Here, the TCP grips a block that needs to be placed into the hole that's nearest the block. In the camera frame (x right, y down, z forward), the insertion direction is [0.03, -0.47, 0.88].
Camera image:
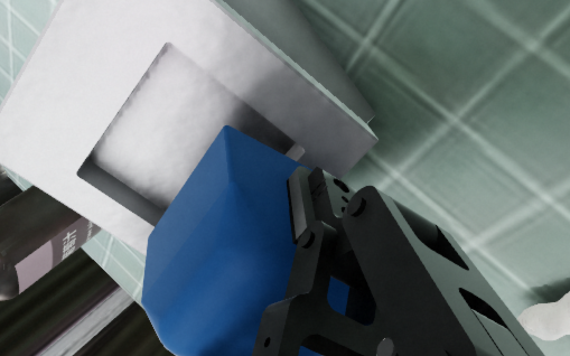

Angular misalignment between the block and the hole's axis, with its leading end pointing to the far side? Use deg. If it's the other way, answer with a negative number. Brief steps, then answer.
Leading end at (249, 217)
30 mm back along its center line: (257, 269)
If it were straight, that would be at (250, 257)
The difference has a component of 12.2 px to the far side
At about 2.3 px/mm, that's 12.2 / 2.3 = 5.3 mm
Its back end leans asin(5.3 / 30) = 10° that way, so its leading end points to the near side
Final answer: -10
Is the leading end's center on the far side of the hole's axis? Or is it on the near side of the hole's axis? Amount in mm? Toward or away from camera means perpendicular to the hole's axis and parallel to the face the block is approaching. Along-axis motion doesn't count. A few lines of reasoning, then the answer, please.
Leading end at (249, 217), hole at (188, 162)
Gap along the axis ≈ 9.1 mm
Pushed straight in, it lands at (249, 207)
Its miss has a component of 37.5 px to the far side
Scale that way ≈ 2.14 px/mm
Offset = 37.5 / 2.14 = 17.5 mm
Final answer: far side, 17.5 mm
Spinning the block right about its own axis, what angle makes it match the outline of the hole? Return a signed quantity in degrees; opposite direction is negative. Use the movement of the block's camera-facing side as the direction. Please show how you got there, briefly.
Across its leading end, its midline runs from (182, 186) to (309, 244)
Matched to the hole, that would run from (187, 180) to (304, 249)
So it's rolled about 6° left
Final answer: 6
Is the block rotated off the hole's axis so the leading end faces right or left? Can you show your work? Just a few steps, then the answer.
Leading end at (249, 217)
30 mm back along its center line: (257, 269)
If it were straight, that would be at (250, 257)
The difference has a component of 8.7 px right
At about 2.75 px/mm, that's 8.7 / 2.75 = 3.2 mm
Its back end leans asin(3.2 / 30) = 6° that way, so its leading end points left
Final answer: left
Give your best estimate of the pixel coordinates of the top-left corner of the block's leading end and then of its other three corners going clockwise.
(225, 123), (357, 194), (268, 287), (146, 239)
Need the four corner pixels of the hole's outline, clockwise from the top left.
(167, 40), (306, 150), (205, 260), (74, 174)
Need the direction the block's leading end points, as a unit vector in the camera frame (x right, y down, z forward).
[-0.06, -0.63, 0.78]
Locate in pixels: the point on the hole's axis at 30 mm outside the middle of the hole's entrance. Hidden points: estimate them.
(179, 194)
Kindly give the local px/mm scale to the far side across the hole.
2.2
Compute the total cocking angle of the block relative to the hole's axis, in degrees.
12°
